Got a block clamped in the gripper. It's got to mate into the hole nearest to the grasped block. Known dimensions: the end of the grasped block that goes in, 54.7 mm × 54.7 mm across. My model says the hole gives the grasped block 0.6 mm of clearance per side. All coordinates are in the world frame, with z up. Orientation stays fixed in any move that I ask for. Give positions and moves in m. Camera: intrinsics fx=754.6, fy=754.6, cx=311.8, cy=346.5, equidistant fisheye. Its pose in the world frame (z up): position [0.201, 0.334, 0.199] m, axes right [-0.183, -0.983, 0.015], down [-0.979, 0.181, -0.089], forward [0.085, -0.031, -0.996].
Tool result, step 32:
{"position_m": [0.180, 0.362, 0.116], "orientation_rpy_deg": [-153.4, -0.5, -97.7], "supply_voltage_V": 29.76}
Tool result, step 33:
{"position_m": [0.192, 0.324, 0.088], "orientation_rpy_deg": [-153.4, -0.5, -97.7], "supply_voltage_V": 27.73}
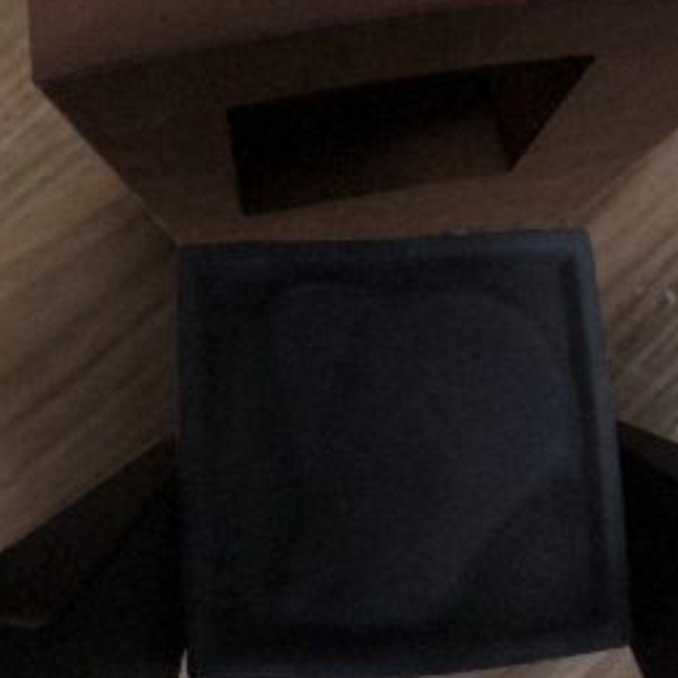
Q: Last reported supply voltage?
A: 27.73 V
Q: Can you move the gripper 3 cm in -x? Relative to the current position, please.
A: [-0.030, 0.000, 0.000]
